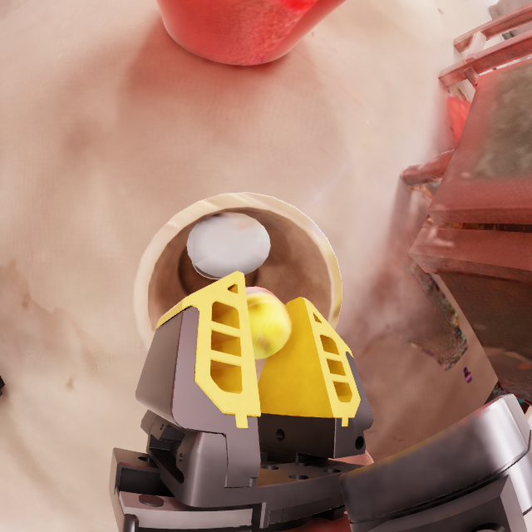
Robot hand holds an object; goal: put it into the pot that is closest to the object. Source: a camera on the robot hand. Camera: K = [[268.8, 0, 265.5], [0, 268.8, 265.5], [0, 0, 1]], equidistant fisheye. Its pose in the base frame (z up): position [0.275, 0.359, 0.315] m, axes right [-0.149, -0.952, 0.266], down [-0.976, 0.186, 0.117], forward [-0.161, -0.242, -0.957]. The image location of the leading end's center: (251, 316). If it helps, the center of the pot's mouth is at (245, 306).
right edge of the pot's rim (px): (332, 299)
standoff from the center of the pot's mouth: 23.3 mm

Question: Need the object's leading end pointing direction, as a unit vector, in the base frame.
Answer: [0.15, 0.04, -0.99]

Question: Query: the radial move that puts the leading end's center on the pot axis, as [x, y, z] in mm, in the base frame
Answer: [-1.5, -1.7, 0.0]

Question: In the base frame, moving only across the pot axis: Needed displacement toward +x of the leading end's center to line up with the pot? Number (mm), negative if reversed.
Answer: -1.5

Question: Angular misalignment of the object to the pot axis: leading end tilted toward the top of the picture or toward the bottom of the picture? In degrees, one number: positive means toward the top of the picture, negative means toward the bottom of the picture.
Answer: 7.9

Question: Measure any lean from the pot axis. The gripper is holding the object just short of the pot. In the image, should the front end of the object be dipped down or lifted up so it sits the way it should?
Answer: down

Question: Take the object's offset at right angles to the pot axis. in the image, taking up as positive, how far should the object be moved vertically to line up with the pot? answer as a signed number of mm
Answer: -1.2 mm

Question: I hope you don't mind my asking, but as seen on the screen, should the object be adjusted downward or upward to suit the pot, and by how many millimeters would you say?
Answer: Downward, 1.2 mm
